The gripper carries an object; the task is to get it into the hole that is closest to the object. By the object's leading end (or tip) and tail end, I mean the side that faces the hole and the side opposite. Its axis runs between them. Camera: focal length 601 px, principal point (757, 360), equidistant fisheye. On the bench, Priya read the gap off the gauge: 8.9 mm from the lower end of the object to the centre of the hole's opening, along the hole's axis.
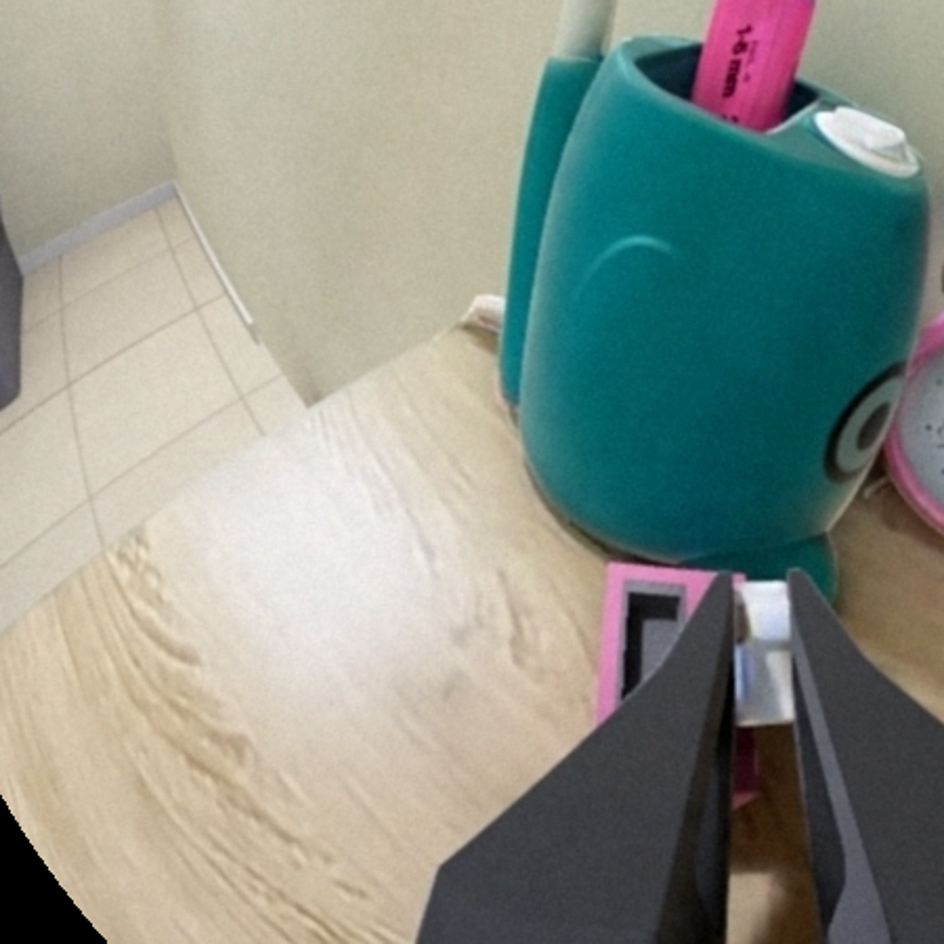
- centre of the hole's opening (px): (652, 652)
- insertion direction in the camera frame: [-0.22, 0.75, 0.62]
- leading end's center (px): (758, 657)
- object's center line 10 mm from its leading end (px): (766, 647)
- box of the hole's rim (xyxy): [620, 590, 681, 717]

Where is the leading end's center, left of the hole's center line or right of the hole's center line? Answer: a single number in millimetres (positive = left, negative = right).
-19.2

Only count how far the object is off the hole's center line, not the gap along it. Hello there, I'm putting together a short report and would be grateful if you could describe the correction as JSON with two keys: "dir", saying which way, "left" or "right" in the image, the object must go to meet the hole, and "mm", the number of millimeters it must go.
{"dir": "left", "mm": 19.2}
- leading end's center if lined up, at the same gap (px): (656, 635)
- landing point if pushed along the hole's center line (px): (748, 673)

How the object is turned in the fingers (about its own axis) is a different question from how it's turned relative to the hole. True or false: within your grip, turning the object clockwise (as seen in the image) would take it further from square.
False

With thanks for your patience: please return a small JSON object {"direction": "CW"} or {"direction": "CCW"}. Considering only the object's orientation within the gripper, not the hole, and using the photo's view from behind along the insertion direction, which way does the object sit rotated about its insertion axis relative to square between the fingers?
{"direction": "CCW"}

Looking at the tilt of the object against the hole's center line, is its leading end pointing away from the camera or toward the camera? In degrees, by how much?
12° away
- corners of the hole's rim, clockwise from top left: (628, 590), (681, 595), (680, 717), (620, 713)
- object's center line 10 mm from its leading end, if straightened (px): (771, 637)

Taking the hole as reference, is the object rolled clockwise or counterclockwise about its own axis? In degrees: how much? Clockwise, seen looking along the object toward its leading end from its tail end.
2° counterclockwise
